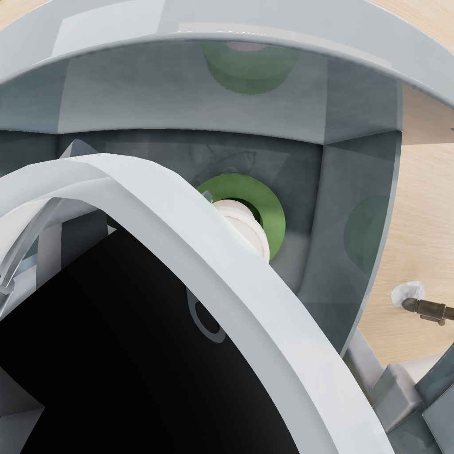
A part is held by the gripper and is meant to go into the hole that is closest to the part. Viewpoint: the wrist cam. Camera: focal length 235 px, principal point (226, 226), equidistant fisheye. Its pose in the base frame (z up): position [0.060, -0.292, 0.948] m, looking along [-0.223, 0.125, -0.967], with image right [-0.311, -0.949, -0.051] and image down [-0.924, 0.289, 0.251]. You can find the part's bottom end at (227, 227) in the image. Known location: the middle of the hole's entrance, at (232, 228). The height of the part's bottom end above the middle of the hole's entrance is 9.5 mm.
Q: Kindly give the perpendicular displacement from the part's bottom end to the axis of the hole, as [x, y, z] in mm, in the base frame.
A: [-4.2, -2.5, 0.0]
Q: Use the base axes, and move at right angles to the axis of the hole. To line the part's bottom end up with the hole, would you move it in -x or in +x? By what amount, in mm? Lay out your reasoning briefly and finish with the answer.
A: Move right ≈ 3.6 mm, along [-0.31, -0.95, 0.00]
Move down in the image ≈ 3.2 mm, along [-0.95, 0.31, 0.00]
x: 3.6 × -0.31 + 3.2 × -0.95 = -4.2 mm
=> -x, 4.2 mm
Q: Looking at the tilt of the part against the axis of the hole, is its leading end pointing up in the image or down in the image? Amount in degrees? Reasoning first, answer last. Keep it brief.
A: Leading end at (227, 227)
10 mm back along its center line: (226, 231)
If it were straight, that would be at (227, 230)
The difference has a component of 1.3 px down in the image
At about 1.31 px/mm, that's 1.3 / 1.31 = 1.0 mm
Its back end leans asin(1.0 / 10) = 6° that way, so its leading end points up in the image
=> up, 6 deg
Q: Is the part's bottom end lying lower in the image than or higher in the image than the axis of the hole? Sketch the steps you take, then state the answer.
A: Leading end at (227, 227), hole at (232, 228)
Gap along the axis ≈ 9.5 mm
Pushed straight in, it lands at (228, 224)
Its miss has a component of 3.8 px up in the image
Scale that way ≈ 1.18 px/mm
Offset = 3.8 / 1.18 = 3.2 mm
=> higher
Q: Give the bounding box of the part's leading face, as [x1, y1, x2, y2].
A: [199, 199, 256, 252]
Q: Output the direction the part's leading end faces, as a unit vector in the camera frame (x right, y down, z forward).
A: [0.08, -0.34, 0.94]
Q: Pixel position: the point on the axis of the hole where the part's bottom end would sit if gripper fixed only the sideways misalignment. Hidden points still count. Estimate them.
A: (232, 231)
